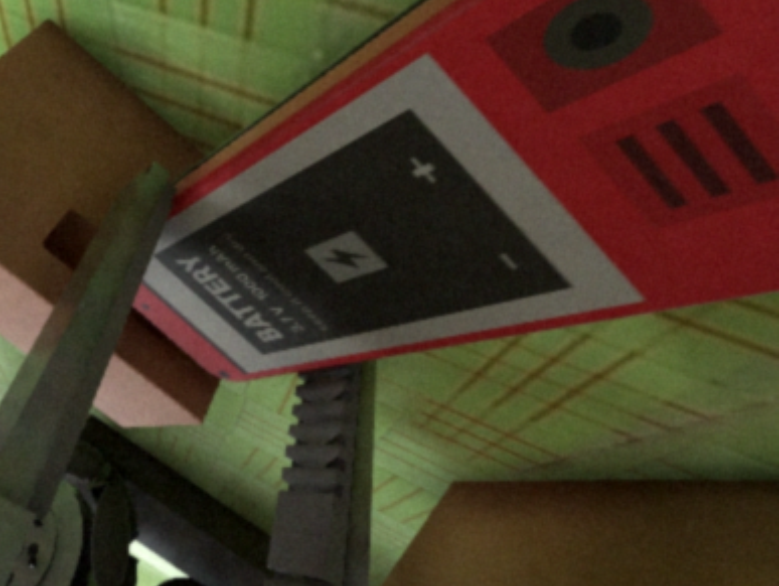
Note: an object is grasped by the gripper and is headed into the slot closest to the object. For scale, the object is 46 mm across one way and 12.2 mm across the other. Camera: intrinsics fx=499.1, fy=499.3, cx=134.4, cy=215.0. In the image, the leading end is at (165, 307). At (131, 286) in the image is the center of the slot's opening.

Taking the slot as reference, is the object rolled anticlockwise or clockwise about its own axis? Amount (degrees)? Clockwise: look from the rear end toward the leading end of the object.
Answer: Clockwise, 1°

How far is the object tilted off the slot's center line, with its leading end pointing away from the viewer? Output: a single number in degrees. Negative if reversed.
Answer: -4

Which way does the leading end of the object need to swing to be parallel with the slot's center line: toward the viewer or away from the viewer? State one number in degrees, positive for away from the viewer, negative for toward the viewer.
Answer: +4

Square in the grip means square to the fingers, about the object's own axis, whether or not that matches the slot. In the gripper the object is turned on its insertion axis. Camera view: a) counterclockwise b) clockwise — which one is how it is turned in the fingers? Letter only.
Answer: b

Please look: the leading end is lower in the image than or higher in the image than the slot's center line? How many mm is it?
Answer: Lower, 8.3 mm

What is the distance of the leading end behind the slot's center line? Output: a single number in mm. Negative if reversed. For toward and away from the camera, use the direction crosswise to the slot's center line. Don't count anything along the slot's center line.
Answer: +4.7

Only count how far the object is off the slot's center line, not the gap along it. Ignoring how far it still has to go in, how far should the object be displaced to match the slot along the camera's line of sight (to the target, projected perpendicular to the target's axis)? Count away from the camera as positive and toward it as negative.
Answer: -4.7 mm

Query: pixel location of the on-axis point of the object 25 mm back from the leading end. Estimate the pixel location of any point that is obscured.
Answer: (233, 279)

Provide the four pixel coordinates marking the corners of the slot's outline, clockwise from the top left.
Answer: (70, 206), (211, 322), (191, 365), (40, 244)

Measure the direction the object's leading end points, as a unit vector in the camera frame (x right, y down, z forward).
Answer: [-0.51, 0.37, 0.78]

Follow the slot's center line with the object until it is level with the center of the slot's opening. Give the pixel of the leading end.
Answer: (160, 309)

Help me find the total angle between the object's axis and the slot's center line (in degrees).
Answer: 4°
